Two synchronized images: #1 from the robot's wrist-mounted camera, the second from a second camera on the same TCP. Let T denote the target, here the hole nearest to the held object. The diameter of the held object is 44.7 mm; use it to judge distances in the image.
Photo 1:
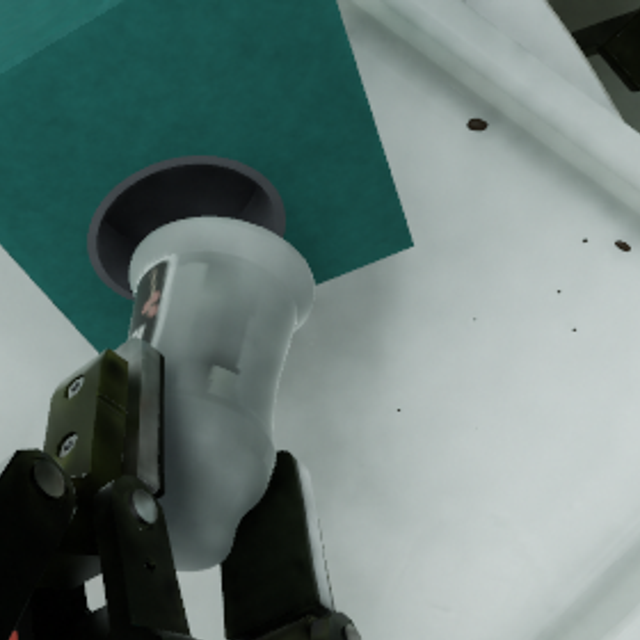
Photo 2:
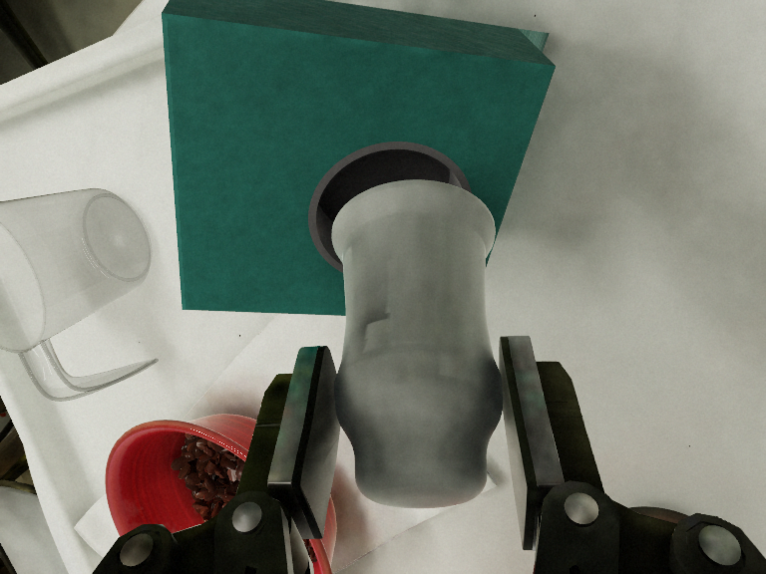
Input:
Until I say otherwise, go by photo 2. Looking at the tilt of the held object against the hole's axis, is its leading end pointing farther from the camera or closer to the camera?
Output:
Closer

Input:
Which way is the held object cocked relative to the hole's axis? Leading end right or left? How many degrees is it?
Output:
Right, 10.8 degrees

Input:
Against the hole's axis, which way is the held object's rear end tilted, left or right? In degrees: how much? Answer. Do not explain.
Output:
Left, 10.8 degrees

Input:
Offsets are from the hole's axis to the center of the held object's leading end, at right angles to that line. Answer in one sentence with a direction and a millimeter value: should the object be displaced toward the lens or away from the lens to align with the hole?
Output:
It should be displaced 4.4 mm away from the lens.

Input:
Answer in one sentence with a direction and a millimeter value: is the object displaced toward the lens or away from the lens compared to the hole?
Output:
It is displaced 4.4 mm toward the lens.

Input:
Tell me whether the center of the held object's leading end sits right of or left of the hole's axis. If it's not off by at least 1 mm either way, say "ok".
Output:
Right
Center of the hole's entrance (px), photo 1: [185, 239]
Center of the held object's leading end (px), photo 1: [220, 282]
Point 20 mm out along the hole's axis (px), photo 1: [196, 295]
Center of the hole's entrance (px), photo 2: [391, 218]
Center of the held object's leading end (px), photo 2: [412, 234]
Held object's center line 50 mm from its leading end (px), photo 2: [418, 405]
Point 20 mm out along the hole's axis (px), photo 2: [401, 257]
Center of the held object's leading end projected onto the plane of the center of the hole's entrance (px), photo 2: [403, 202]
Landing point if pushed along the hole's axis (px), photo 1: [211, 236]
